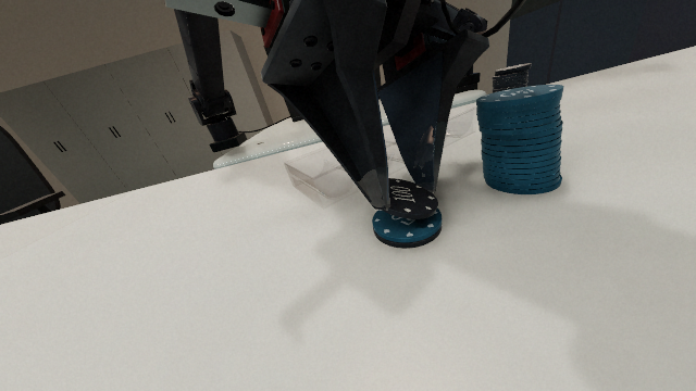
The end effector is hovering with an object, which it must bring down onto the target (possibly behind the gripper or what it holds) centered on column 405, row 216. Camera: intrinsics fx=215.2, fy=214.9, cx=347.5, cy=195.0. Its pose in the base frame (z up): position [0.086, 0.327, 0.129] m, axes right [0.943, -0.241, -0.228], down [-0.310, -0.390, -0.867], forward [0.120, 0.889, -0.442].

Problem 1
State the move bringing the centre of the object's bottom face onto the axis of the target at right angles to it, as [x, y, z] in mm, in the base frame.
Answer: [0.4, -1.5, 0.0]
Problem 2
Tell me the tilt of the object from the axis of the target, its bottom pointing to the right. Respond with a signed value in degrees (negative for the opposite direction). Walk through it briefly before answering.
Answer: Bottom at (401, 198)
10 mm back along its center line: (405, 182)
If it were straight, that would be at (398, 182)
The difference has a component of 6.7 px to the right
At about 1.93 px/mm, that's 6.7 / 1.93 = 3.5 mm
Its tail end leans asin(3.5 / 10) = 20° that way, so its bottom points to the left
So: -20
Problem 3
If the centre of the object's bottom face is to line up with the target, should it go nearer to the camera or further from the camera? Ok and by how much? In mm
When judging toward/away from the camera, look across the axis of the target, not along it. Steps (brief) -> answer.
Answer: Bottom at (401, 198), target at (405, 216)
Gap along the axis ≈ 11.4 mm
Pushed straight on, it lands at (403, 215)
Its miss has a component of 1.2 px further from the camera
Scale that way ≈ 0.98 px/mm
Offset = 1.2 / 0.98 = 1.2 mm
So: nearer, 1.2 mm
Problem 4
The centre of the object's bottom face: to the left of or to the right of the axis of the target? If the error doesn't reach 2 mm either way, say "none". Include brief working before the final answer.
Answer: Bottom at (401, 198), target at (405, 216)
Gap along the axis ≈ 11.4 mm
Pushed straight on, it lands at (403, 215)
Its miss has a component of 1.7 px to the left
Scale that way ≈ 1.79 px/mm
Offset = 1.7 / 1.79 = 0.9 mm
So: none
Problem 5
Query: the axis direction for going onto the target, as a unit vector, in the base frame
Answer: [0.00, 0.00, -1.00]
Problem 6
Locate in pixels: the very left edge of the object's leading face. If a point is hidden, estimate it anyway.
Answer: (366, 192)
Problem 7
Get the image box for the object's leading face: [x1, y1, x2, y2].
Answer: [366, 182, 436, 219]
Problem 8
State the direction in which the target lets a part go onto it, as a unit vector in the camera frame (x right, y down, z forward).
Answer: [0.23, 0.87, 0.44]
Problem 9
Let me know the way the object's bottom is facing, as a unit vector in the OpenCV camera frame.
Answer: [-0.12, 0.86, 0.50]
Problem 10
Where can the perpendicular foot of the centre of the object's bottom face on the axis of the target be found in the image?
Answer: (403, 199)
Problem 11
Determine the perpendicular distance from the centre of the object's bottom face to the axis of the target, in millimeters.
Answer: 1.6 mm
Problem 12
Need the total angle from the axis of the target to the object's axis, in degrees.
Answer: 20°
